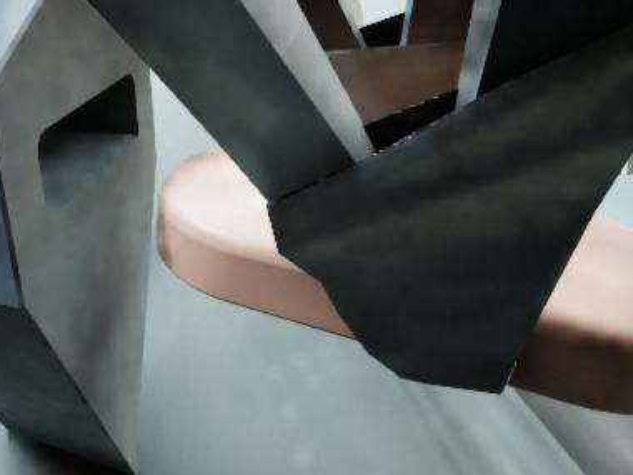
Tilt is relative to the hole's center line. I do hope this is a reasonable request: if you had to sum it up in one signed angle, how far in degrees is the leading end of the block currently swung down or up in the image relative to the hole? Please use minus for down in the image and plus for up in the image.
+6.2°

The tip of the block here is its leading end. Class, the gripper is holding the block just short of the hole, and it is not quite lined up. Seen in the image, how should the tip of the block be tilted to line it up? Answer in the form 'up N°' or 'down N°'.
down 6.2°

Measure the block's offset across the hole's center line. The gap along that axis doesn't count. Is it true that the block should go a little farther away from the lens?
No

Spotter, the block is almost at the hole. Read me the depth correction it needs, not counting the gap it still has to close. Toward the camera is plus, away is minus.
+4.3 mm

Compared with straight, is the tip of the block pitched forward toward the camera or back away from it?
The tip is pitched forward toward the camera.

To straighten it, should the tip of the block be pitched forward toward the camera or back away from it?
The tip should be pitched back away from the camera.

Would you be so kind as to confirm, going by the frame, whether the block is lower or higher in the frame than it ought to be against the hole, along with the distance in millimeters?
Lower, 9.0 mm

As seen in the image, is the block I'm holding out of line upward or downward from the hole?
downward

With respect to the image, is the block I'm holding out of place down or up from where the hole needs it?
down
